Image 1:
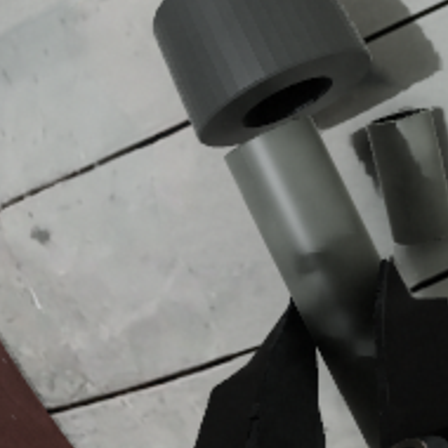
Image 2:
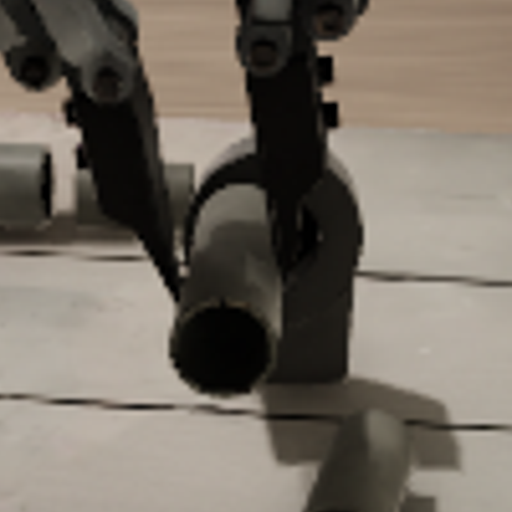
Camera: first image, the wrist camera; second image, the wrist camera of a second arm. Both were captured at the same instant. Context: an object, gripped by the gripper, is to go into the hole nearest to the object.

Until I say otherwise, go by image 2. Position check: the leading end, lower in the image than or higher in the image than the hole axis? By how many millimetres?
4.1 mm higher

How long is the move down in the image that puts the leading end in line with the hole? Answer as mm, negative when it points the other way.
4.1

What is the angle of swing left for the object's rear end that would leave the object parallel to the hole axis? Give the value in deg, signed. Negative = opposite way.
0

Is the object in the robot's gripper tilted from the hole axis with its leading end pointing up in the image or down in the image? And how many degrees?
7° up

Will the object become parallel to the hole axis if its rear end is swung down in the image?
No
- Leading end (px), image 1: (267, 137)
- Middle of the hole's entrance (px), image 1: (287, 103)
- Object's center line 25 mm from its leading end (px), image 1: (316, 238)
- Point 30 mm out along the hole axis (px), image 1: (345, 220)
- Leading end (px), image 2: (241, 227)
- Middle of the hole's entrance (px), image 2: (271, 240)
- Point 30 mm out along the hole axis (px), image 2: (268, 267)
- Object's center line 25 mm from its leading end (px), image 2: (236, 262)
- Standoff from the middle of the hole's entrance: 6.0 mm
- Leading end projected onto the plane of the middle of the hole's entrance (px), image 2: (242, 223)
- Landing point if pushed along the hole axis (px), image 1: (256, 113)

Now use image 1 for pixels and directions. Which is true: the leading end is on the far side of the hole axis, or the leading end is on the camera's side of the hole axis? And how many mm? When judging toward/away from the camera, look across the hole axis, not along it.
3.6 mm to the camera's side
